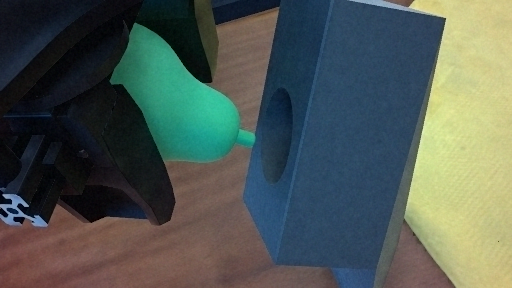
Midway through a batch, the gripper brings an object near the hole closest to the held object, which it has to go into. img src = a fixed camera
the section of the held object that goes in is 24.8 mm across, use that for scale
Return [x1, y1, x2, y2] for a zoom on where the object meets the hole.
[80, 0, 340, 260]
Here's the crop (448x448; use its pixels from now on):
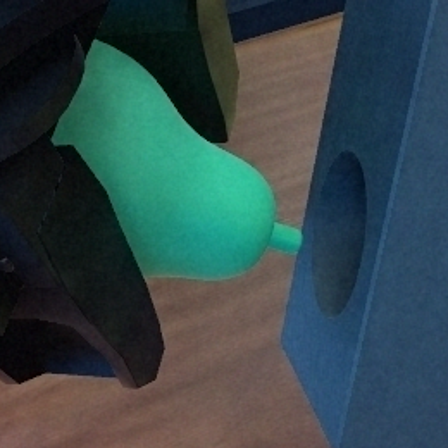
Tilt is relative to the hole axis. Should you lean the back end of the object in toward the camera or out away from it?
away
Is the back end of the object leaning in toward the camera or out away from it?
toward
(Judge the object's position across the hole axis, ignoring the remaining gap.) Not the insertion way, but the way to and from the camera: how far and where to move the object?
11.1 mm closer to the camera
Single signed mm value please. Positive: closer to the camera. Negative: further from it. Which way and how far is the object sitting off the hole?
-11.1
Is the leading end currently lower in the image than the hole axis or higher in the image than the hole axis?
lower
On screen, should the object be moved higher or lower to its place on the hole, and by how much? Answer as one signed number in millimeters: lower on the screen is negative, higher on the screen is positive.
+2.2 mm
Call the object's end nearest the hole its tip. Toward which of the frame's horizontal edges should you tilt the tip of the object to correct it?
Toward the top edge
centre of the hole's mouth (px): (337, 234)
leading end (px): (298, 243)
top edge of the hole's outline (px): (346, 149)
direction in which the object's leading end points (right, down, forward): [0.89, 0.27, 0.37]
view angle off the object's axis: 68.5°
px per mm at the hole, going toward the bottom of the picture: 6.2
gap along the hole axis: 3.2 mm
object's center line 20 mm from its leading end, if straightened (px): (183, 230)
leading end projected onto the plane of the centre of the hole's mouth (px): (316, 245)
